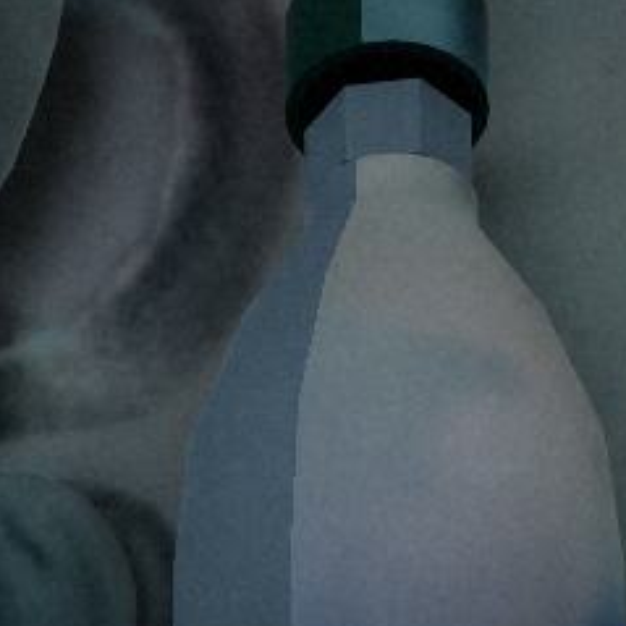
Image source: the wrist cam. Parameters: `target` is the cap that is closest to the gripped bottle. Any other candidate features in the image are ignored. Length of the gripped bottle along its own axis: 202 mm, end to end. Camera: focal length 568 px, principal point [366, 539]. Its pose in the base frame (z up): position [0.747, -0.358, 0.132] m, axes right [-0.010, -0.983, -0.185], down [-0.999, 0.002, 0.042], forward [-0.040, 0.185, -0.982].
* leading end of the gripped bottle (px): [389, 147]
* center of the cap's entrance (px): [386, 124]
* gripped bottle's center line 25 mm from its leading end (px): [390, 291]
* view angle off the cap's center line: 56°
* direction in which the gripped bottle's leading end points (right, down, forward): [-0.01, -1.00, 0.04]
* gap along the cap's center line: 3.6 mm
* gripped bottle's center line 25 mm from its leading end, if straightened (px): [390, 297]
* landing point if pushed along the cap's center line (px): [389, 126]

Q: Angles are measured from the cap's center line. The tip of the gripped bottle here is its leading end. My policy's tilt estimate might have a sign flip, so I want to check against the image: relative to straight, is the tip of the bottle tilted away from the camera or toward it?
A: The tip is tilted away from the camera.

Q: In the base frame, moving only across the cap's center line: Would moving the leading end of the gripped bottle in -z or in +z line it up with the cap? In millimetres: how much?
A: 0.4 mm +z

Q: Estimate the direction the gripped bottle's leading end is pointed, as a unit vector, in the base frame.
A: [1.00, 0.02, -0.08]

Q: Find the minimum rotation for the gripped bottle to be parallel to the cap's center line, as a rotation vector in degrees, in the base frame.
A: [0, -5, -1]

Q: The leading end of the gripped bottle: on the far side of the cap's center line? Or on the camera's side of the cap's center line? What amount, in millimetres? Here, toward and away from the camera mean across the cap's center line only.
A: 0.4 mm to the far side

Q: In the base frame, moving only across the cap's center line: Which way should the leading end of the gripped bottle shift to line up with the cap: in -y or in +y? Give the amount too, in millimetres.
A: 0.3 mm +y
